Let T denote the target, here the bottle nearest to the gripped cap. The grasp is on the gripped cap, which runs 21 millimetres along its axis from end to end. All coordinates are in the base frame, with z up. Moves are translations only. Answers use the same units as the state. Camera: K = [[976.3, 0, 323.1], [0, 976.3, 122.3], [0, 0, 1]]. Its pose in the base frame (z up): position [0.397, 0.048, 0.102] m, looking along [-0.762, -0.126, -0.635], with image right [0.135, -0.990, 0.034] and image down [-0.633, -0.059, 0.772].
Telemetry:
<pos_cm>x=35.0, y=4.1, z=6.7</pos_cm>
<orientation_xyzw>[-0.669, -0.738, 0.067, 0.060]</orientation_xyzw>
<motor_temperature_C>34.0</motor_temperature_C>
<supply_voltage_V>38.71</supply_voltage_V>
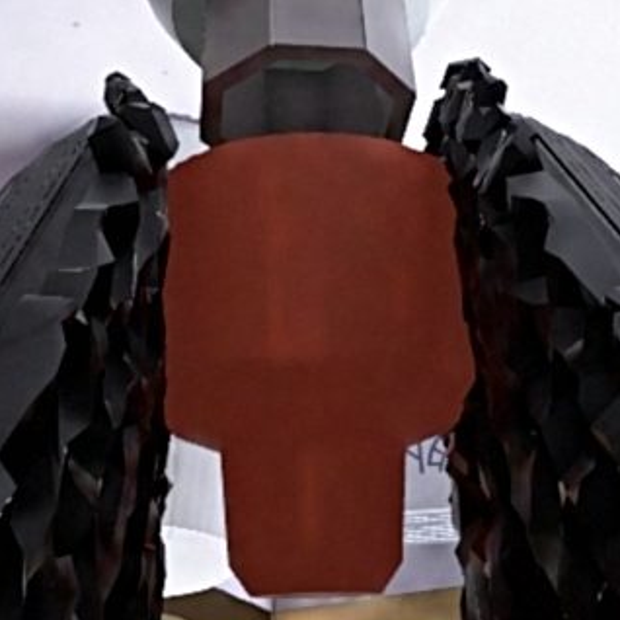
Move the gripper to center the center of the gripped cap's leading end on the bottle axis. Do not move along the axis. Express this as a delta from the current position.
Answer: x=0.0, y=0.0, z=0.0

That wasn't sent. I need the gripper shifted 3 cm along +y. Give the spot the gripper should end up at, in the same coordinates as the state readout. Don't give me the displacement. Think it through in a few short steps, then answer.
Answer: Now at x=35.0, y=4.1, z=6.7
Move by x=0.0, y=3.0, z=0.0
x: 35.0 + 0.0 = 35.0
y: 4.1 + 3.0 = 7.1
z: 6.7 + 0.0 = 6.7
=> x=35.0, y=7.1, z=6.7
